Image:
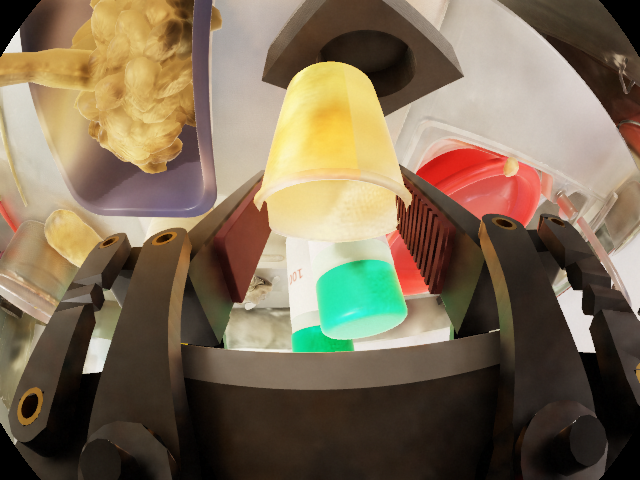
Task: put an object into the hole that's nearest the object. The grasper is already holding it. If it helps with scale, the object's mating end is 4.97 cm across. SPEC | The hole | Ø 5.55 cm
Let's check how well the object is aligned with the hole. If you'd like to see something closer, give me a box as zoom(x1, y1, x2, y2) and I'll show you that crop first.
zoom(210, 0, 510, 300)
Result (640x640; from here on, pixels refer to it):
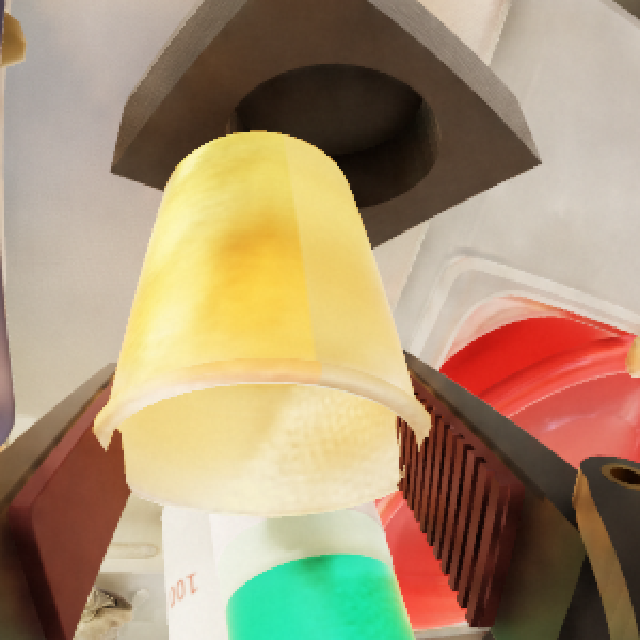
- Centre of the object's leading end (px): [257, 203]
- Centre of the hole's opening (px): [333, 146]
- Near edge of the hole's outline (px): [335, 63]
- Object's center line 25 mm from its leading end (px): [259, 274]
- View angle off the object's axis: 39°
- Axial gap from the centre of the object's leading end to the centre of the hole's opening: 17.4 mm
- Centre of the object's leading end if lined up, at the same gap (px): [338, 194]
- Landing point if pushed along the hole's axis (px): [257, 156]
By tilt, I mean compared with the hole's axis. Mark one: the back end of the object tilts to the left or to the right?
right
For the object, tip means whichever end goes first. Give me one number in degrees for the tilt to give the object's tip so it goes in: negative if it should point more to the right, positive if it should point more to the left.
-2°
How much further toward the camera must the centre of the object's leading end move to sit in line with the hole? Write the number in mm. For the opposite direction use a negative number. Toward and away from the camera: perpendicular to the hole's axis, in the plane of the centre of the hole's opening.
3.3
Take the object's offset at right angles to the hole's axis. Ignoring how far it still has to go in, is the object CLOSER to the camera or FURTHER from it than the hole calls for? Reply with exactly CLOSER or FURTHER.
FURTHER
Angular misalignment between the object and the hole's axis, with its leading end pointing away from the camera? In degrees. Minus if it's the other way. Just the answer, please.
10
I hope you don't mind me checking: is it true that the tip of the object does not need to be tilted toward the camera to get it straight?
No
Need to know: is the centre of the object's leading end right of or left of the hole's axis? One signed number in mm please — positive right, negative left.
-19.7
